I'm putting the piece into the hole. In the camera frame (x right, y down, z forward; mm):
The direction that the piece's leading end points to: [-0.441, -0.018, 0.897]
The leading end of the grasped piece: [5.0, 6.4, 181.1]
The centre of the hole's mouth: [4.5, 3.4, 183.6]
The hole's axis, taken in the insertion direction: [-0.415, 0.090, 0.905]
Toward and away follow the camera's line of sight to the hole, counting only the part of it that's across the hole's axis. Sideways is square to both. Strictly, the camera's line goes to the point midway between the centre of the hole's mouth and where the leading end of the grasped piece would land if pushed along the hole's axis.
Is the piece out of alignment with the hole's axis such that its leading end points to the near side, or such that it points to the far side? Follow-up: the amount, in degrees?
Near side, 0.8°
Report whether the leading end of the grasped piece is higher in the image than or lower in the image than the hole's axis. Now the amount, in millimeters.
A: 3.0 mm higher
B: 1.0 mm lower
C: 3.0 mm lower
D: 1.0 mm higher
C
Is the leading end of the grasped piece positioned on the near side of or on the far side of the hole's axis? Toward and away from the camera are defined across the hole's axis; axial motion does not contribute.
Near side
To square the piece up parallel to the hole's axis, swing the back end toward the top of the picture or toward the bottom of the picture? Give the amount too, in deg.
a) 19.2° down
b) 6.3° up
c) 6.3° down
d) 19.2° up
b
